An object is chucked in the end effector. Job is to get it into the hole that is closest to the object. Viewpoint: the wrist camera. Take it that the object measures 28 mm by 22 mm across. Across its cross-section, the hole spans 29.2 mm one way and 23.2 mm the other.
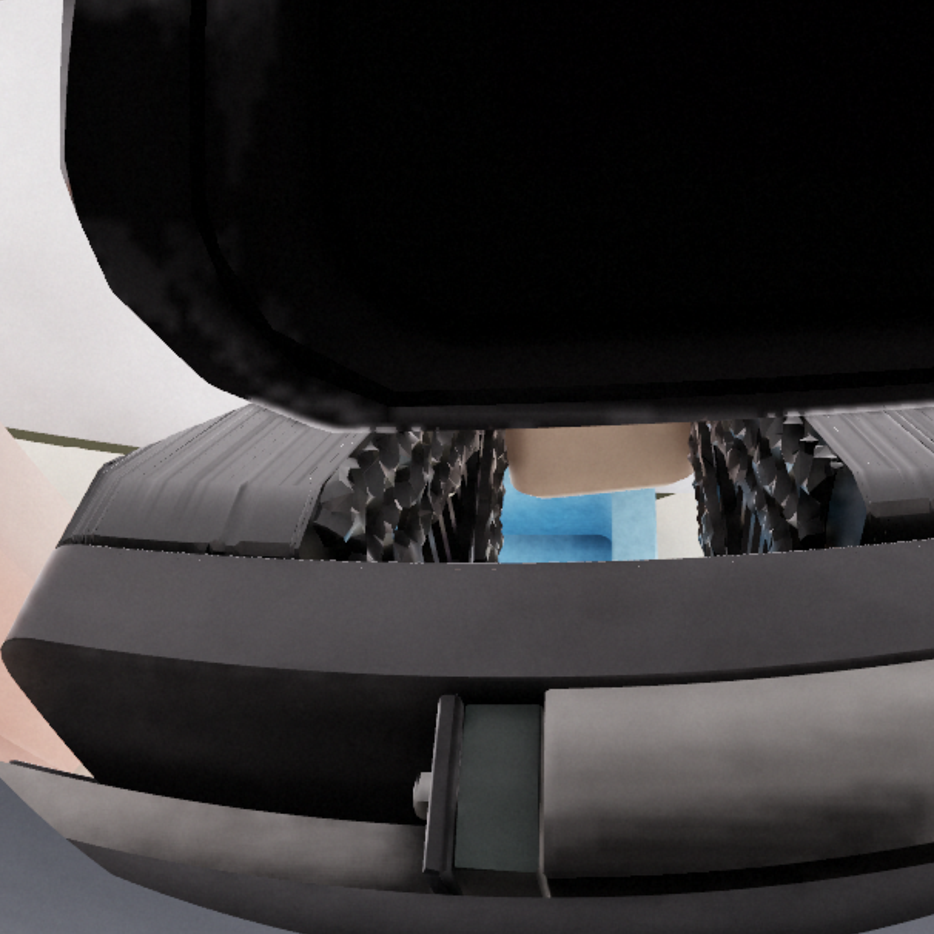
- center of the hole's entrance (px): [534, 536]
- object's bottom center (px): [599, 449]
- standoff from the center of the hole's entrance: 30.7 mm
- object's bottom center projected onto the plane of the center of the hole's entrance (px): [607, 542]
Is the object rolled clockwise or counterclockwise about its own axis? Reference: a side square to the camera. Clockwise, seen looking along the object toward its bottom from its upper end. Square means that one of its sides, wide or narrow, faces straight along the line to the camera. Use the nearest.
counterclockwise
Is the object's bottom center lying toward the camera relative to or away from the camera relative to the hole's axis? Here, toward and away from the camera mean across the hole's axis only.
toward
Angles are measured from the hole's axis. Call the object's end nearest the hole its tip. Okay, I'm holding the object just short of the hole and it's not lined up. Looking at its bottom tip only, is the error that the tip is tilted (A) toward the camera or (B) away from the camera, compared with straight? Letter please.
A
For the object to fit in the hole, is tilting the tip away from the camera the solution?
Yes
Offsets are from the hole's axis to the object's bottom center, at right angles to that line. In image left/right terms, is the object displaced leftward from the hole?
No
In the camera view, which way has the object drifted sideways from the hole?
To the right
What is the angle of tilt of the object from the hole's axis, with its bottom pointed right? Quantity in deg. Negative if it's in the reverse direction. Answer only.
-1
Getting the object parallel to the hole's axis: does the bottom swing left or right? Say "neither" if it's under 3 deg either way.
neither
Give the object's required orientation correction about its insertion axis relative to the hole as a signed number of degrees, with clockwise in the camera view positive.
7°
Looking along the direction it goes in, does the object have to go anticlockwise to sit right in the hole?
No
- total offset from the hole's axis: 13.7 mm
